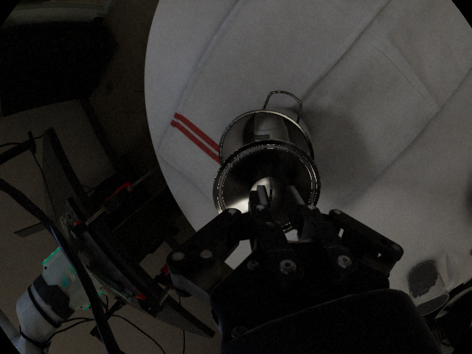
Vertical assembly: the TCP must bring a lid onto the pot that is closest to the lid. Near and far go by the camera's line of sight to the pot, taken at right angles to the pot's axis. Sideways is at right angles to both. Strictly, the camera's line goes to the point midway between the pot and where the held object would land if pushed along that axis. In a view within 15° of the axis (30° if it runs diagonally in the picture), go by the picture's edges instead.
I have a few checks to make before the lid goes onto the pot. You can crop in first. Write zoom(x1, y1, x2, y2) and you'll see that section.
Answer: zoom(170, 40, 380, 250)
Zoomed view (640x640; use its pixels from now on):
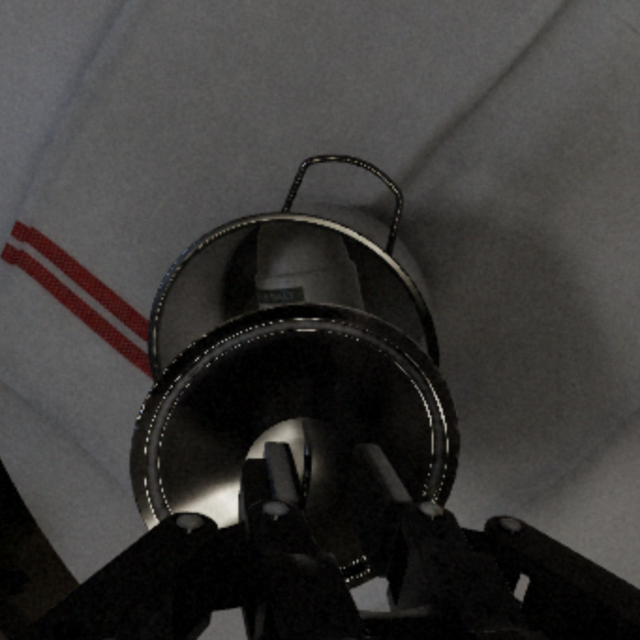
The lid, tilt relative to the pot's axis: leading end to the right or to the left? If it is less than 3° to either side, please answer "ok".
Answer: Left
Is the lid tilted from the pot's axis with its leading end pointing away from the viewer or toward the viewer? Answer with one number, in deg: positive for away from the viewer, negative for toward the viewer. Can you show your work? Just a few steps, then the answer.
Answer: Leading end at (299, 466)
10 mm back along its center line: (304, 482)
If it were straight, that would be at (291, 484)
The difference has a component of 6.0 px toward the viewer
At about 2.89 px/mm, that's 6.0 / 2.89 = 2.1 mm
Its back end leans asin(2.1 / 10) = 12° that way, so its leading end points away from the viewer
Answer: 12
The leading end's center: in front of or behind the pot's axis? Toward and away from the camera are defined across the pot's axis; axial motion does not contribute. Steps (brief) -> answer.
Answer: Leading end at (299, 466), pot at (285, 365)
Gap along the axis ≈ 20.4 mm
Pushed straight on, it lands at (312, 434)
Its miss has a component of 48.9 px away from the viewer
Scale that way ≈ 2.75 px/mm
Offset = 48.9 / 2.75 = 17.8 mm
Answer: Behind
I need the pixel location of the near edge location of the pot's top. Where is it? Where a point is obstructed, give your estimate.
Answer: (350, 227)
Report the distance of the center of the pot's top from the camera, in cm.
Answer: 18.5 cm
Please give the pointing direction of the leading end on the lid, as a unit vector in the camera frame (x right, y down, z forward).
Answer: [0.02, -0.38, 0.92]
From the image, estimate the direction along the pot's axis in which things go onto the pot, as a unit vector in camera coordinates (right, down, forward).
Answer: [0.36, -0.44, 0.82]
